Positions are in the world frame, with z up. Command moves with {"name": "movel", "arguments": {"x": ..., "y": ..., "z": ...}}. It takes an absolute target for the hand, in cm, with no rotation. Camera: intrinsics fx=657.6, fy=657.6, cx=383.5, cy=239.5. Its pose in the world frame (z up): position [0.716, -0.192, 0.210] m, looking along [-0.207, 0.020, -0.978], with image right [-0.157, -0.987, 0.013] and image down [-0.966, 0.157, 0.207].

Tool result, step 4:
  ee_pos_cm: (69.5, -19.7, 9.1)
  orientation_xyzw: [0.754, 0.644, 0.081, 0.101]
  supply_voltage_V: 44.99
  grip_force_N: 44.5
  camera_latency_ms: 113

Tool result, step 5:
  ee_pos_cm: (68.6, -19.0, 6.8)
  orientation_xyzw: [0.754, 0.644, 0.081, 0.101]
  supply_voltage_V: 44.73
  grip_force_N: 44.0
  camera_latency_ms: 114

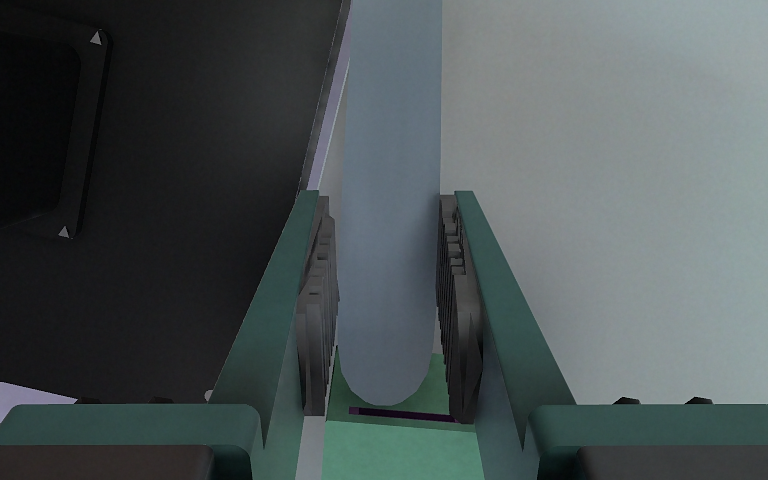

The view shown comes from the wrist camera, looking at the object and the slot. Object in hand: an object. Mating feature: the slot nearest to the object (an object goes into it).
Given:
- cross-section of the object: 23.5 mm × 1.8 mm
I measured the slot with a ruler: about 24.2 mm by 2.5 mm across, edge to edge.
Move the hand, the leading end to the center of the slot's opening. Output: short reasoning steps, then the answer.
Now at (68.6, -19.0, 6.8)
Move by (-0.4, -0.5, -0.1)
x: 68.6 - 0.4 = 68.2
y: -19.0 - 0.5 = -19.5
z: 6.8 - 0.1 = 6.7
Answer: {"name": "movel", "arguments": {"x": 68.2, "y": -19.5, "z": 6.7}}
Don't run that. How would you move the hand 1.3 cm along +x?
{"name": "movel", "arguments": {"x": 69.9, "y": -19.0, "z": 6.8}}
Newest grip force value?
44.0 N
